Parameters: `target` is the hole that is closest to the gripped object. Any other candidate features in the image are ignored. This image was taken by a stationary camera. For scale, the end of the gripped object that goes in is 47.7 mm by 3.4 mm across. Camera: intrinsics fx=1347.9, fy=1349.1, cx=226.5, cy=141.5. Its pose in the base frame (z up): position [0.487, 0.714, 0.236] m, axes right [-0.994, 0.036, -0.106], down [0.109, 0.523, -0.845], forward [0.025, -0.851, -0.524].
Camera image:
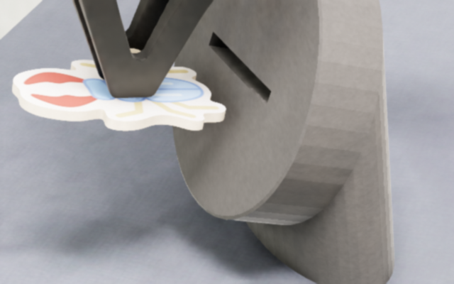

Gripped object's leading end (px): (209, 93)
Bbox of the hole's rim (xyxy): [208, 31, 271, 106]
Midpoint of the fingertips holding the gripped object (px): (126, 87)
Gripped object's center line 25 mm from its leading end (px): (139, 93)
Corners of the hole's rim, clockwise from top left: (213, 31), (271, 91), (266, 106), (208, 45)
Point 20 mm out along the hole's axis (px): (184, 58)
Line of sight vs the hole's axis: 61.9 deg
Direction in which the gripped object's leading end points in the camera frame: [0.91, -0.02, 0.41]
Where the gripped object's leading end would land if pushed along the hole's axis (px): (220, 95)
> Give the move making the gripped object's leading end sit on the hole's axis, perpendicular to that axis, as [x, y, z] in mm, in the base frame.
[-7.0, 3.0, 11.6]
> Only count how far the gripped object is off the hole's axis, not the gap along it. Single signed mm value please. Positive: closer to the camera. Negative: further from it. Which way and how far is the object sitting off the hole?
-9.5
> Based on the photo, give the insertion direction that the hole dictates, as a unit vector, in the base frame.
[-0.85, -0.31, -0.43]
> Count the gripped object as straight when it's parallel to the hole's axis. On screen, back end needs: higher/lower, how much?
Higher, 7.9°
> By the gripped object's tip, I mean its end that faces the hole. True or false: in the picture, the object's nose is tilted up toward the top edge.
True
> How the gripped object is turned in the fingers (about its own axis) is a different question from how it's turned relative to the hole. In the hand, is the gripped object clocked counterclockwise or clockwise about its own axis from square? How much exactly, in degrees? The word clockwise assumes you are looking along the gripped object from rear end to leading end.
0.3 deg clockwise
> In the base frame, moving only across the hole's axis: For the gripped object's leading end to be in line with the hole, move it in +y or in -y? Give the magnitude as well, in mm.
3.0 mm +y
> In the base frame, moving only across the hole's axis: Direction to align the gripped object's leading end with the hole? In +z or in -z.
+z
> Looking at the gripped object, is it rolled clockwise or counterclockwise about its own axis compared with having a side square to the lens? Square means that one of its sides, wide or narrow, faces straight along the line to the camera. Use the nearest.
Clockwise
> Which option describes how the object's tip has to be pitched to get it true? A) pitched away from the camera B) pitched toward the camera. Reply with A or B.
A
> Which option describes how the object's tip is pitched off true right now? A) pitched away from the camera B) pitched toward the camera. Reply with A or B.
B
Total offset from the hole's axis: 13.9 mm
